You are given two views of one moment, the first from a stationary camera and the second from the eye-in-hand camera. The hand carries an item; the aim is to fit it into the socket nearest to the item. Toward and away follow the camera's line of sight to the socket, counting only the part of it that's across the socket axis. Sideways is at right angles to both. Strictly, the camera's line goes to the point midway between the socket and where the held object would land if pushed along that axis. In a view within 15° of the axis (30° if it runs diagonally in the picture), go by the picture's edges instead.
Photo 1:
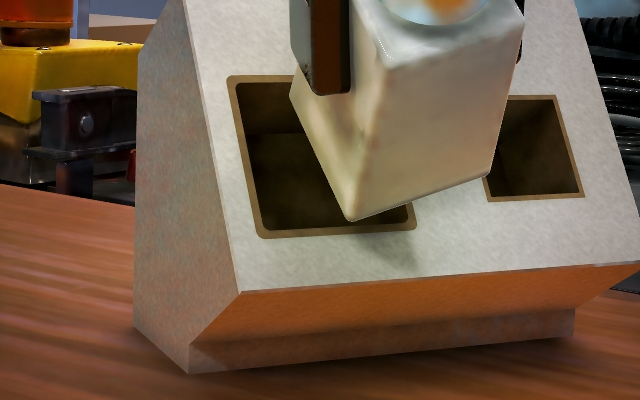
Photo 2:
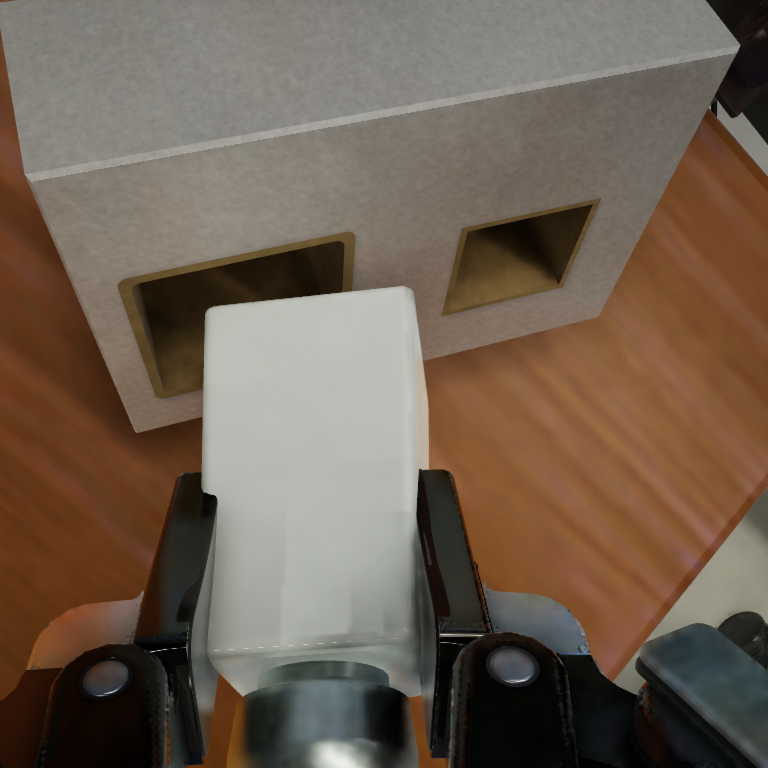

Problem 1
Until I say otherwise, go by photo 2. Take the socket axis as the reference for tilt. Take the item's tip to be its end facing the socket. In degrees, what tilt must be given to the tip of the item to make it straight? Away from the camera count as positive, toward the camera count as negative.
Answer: -8°
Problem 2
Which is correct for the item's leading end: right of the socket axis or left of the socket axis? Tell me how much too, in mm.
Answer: 11.5 mm right
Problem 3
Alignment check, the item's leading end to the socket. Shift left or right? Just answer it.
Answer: left
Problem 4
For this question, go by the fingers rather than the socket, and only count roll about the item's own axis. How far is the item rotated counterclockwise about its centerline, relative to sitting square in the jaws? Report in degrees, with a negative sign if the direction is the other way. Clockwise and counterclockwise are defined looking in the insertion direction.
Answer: 9
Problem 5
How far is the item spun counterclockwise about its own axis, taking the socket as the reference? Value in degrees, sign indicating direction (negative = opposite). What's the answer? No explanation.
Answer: 10
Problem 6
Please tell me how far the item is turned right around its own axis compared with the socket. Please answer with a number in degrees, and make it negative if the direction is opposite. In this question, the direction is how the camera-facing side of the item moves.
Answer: -10
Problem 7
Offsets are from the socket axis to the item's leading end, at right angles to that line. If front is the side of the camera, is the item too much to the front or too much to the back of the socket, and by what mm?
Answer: Too much to the back, 2.3 mm.
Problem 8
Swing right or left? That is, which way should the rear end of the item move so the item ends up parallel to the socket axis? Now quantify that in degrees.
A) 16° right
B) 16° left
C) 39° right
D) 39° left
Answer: A
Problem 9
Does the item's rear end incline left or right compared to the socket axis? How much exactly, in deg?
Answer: 16° left
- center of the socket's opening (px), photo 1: (322, 153)
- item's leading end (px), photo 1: (388, 135)
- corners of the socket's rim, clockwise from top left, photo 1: (234, 82), (375, 81), (409, 222), (264, 231)
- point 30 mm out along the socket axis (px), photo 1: (377, 93)
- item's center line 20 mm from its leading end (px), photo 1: (400, 88)
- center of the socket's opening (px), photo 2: (248, 322)
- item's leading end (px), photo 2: (325, 356)
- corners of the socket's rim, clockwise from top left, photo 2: (129, 285), (344, 239), (339, 351), (165, 393)
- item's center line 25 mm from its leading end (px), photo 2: (324, 477)
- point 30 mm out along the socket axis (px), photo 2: (291, 466)
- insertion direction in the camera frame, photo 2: [-0.32, -0.84, 0.45]
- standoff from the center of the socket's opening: 10.5 mm
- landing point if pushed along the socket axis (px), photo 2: (309, 310)
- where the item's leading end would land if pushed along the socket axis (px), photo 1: (369, 154)
